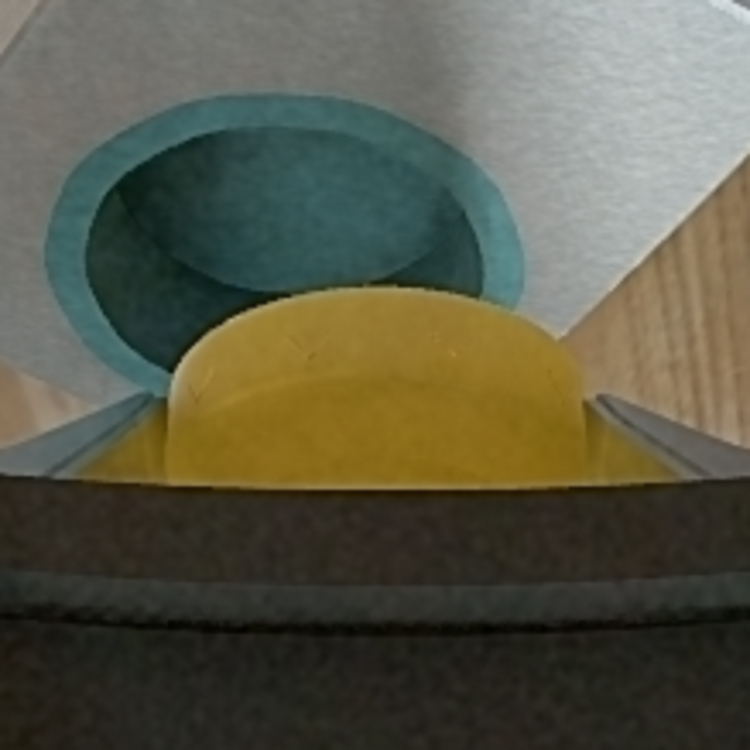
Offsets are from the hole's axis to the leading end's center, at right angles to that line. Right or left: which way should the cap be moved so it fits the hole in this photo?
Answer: left
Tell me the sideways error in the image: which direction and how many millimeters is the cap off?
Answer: Right, 10.0 mm
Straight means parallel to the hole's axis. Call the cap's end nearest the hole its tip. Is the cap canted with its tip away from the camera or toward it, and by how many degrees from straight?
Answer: Tip toward the camera, 7°
